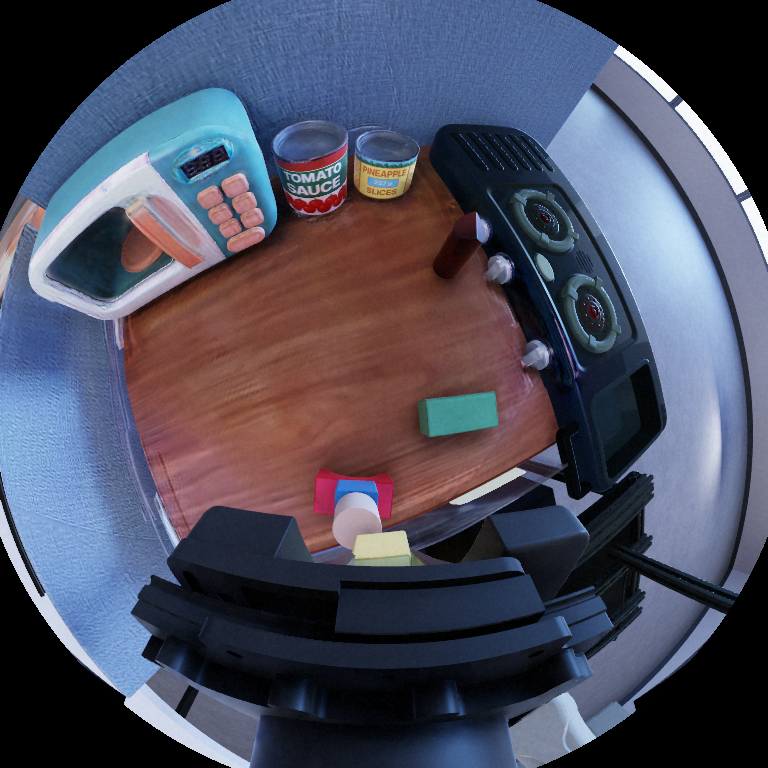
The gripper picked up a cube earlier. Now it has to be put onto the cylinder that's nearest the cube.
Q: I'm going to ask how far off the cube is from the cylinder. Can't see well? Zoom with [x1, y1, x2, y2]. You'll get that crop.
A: [300, 450, 460, 610]
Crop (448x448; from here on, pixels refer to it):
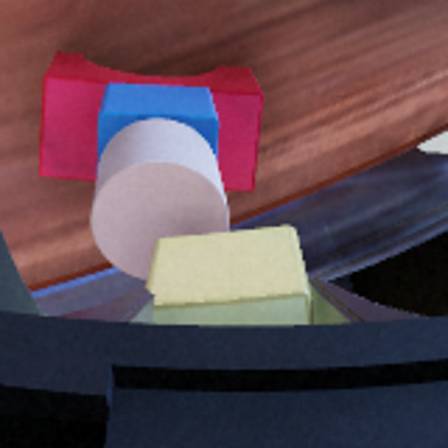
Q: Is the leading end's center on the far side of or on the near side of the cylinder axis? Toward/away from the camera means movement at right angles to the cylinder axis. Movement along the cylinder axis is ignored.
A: Far side
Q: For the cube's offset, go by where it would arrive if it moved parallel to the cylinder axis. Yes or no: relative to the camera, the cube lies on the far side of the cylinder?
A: Yes
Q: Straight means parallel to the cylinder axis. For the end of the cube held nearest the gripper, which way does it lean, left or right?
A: left
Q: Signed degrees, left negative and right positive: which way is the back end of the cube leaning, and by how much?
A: -5.9°
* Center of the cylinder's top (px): (160, 223)
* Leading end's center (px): (232, 294)
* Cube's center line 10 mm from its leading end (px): (232, 318)
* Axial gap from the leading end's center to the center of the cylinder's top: 6 mm
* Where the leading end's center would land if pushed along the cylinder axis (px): (229, 281)
